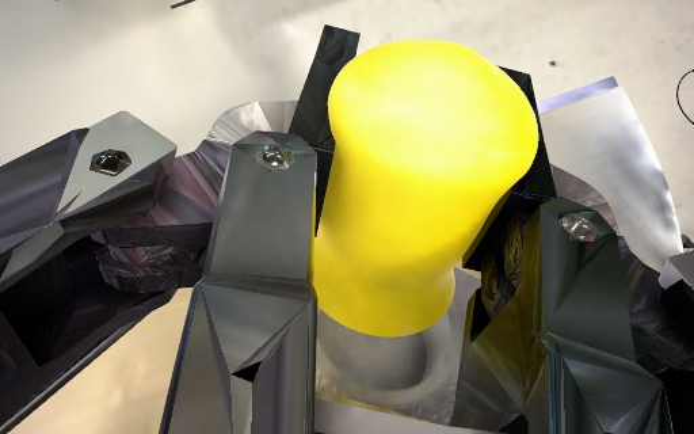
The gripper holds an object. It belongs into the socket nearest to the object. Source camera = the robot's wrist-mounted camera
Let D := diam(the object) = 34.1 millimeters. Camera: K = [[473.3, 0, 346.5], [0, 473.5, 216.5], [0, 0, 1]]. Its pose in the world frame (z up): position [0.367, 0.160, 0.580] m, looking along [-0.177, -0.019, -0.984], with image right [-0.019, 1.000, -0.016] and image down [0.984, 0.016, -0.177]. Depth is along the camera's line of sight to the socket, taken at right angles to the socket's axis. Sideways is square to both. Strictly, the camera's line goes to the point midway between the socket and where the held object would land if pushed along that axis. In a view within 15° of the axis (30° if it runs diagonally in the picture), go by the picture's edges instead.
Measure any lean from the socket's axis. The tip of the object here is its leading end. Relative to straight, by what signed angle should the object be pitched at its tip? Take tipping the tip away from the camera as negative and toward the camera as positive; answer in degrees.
-9°
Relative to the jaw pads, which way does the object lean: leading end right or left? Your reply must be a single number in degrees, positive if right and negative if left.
1
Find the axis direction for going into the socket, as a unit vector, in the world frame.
[0.40, -0.15, -0.90]
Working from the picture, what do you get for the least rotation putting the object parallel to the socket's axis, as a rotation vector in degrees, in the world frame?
[2, 9, 0]
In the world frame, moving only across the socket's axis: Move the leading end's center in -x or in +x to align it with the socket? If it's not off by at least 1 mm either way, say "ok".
+x
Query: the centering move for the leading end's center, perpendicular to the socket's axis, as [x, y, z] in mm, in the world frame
[2.3, 6.1, 0.0]
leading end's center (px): [377, 266]
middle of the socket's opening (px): [383, 319]
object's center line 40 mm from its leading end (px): [434, 111]
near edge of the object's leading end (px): [345, 328]
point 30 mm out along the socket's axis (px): [413, 263]
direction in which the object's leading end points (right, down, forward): [-0.18, 0.67, 0.72]
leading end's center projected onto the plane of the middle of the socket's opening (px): [359, 310]
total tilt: 9°
